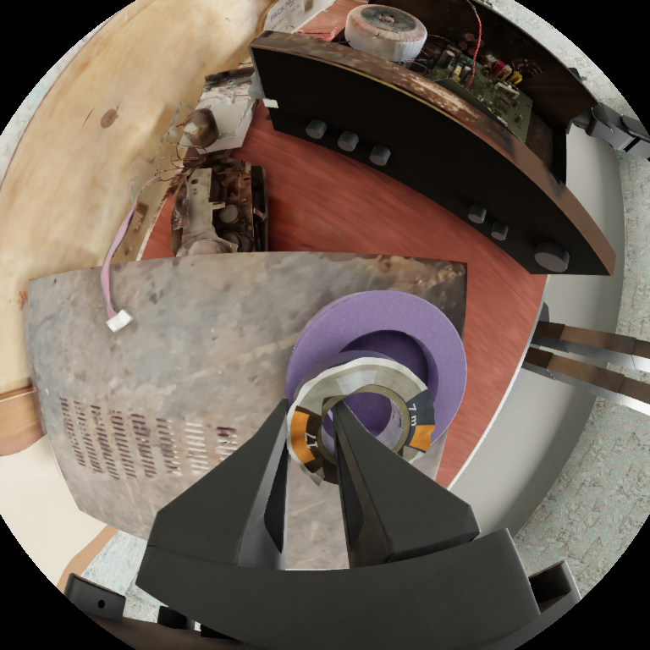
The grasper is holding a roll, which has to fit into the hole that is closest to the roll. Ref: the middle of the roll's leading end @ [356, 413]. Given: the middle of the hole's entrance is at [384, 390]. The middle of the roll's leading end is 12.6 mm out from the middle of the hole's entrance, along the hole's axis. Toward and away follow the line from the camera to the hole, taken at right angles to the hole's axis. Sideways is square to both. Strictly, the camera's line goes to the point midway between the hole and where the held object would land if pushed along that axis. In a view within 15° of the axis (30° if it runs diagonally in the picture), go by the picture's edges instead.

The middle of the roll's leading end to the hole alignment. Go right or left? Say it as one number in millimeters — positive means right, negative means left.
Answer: 17.4
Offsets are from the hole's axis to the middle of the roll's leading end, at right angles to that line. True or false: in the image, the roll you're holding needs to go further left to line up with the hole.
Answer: False
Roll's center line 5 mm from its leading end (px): [358, 417]
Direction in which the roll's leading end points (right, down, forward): [-0.04, -0.09, 1.00]
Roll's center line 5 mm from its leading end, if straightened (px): [358, 418]
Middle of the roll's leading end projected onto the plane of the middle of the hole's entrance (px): [352, 402]
